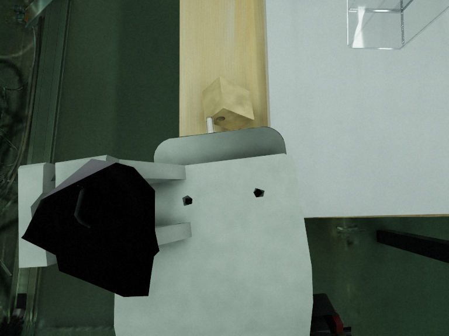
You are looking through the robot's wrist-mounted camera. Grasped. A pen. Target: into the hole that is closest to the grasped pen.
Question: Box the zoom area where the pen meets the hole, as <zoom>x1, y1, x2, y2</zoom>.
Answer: <zoom>160, 80, 260, 180</zoom>
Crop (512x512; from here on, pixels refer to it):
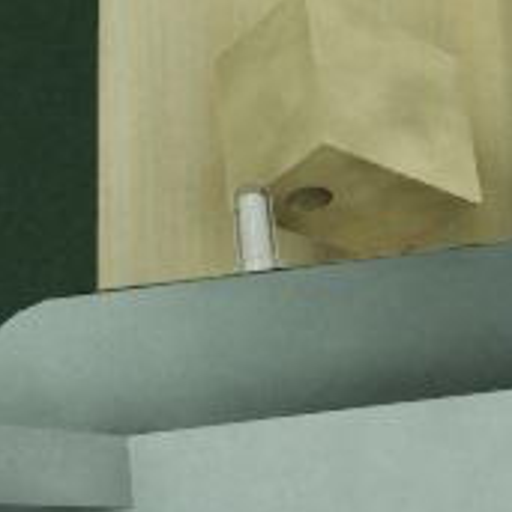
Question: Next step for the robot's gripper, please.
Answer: Swing the pen's rear end 4.2° farther from the camera, pivoting on its leading end. Move the pen 10.0 mm right and 5.2 mm farther from the camera. Then push it straight in.
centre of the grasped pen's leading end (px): [250, 191]
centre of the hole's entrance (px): [309, 199]
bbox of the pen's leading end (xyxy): [231, 179, 269, 202]
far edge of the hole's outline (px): [310, 211]
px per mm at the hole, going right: 5.7
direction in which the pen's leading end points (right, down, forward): [-0.11, -0.90, 0.41]
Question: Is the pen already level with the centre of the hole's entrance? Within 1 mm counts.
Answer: yes
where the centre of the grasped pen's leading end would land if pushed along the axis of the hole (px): [250, 189]
